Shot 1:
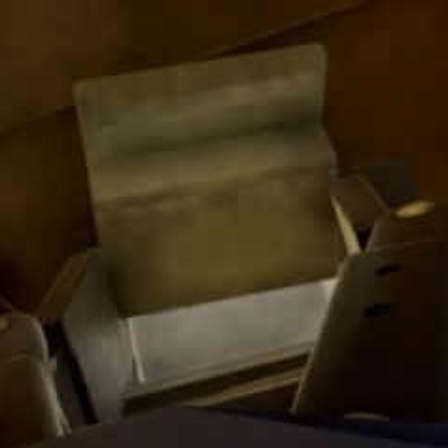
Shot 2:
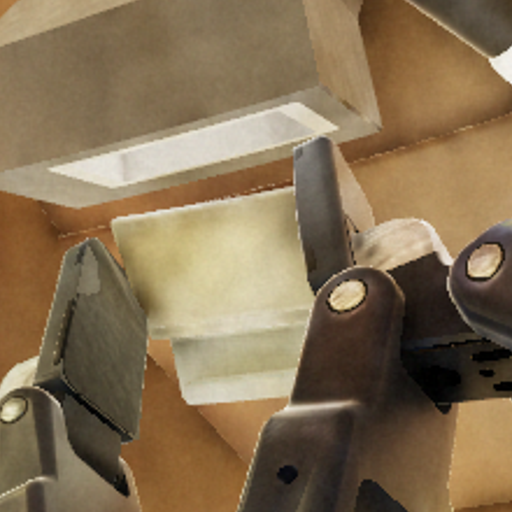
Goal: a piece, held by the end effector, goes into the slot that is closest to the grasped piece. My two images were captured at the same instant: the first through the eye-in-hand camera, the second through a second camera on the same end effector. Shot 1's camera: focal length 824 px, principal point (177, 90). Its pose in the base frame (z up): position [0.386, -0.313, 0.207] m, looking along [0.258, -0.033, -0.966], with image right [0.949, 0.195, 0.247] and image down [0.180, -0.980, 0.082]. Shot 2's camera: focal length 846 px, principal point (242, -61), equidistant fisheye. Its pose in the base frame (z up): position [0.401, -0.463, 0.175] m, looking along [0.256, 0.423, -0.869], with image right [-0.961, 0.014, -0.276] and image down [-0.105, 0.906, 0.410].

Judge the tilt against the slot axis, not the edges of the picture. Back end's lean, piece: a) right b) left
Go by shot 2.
a
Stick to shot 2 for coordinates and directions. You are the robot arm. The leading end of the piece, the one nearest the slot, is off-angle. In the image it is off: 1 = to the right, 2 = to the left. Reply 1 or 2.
2
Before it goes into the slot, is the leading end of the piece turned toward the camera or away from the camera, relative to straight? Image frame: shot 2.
toward
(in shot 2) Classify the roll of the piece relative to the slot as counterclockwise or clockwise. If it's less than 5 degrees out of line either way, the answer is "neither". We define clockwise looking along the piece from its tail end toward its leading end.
neither
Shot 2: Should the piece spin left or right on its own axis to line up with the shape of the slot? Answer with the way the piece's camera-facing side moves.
left
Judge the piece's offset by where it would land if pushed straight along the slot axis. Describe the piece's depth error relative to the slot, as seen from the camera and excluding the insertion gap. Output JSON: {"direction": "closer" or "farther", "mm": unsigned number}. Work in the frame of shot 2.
{"direction": "farther", "mm": 4.7}
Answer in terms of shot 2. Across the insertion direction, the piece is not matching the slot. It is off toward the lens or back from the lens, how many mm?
Back from the lens, 4.7 mm.
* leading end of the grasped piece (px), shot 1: (216, 259)
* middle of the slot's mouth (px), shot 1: (238, 304)
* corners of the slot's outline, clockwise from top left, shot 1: (119, 282), (327, 232), (363, 327), (140, 384)
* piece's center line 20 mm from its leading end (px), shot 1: (214, 190)
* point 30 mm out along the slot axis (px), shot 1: (239, 240)
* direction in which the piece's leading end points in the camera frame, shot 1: [0.05, 0.75, 0.66]
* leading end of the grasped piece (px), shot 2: (226, 198)
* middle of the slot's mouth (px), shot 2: (193, 151)
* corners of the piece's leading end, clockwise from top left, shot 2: (107, 219), (150, 210), (342, 174), (318, 181)
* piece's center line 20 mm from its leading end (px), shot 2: (246, 296)
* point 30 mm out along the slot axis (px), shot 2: (216, 303)
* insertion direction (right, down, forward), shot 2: [-0.16, -0.86, 0.48]
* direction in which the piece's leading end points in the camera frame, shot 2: [-0.20, -0.94, 0.27]
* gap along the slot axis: 9.3 mm
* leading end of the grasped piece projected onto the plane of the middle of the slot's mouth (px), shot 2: (219, 153)
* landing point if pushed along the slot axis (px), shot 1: (217, 278)
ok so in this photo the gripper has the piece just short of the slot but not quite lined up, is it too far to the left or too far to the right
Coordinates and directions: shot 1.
too far to the left
